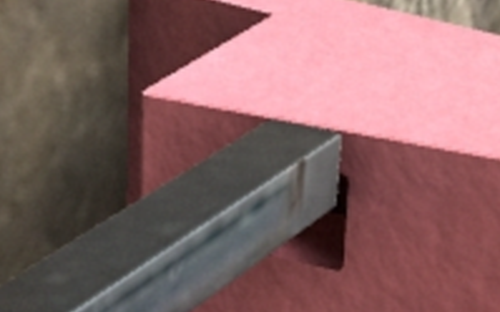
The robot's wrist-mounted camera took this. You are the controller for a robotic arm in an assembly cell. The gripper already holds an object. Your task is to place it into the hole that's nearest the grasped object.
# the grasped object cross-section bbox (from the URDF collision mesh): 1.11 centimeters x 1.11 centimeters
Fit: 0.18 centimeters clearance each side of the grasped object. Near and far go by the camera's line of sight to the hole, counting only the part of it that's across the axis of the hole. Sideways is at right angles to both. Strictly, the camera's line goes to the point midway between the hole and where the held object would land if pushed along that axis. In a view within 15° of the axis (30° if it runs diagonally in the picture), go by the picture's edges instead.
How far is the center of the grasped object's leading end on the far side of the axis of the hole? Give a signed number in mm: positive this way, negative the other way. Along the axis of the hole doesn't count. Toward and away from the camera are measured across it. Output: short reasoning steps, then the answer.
Leading end at (303, 162), hole at (297, 214)
Gap along the axis ≈ 1.7 mm
Pushed straight in, it lands at (308, 158)
Its miss has a component of 43.0 px towards the camera
Scale that way ≈ 6.2 px/mm
Offset = 43.0 / 6.2 = 6.9 mm
So: -6.9
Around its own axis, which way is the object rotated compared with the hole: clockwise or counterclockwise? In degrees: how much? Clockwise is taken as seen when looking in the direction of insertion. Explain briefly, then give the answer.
Across its leading end, its midline runs from (300, 199) to (305, 123)
Matched to the hole, that would run from (301, 199) to (305, 123)
So it's rolled about 1° clockwise
So: clockwise, 1 deg
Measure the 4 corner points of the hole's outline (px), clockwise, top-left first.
(252, 156), (349, 174), (343, 272), (248, 251)
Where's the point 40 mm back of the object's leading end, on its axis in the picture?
(158, 259)
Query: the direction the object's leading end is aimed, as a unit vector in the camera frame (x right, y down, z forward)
[0.59, -0.35, 0.72]
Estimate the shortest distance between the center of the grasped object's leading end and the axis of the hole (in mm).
8.7 mm
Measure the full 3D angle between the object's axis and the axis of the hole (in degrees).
1 deg
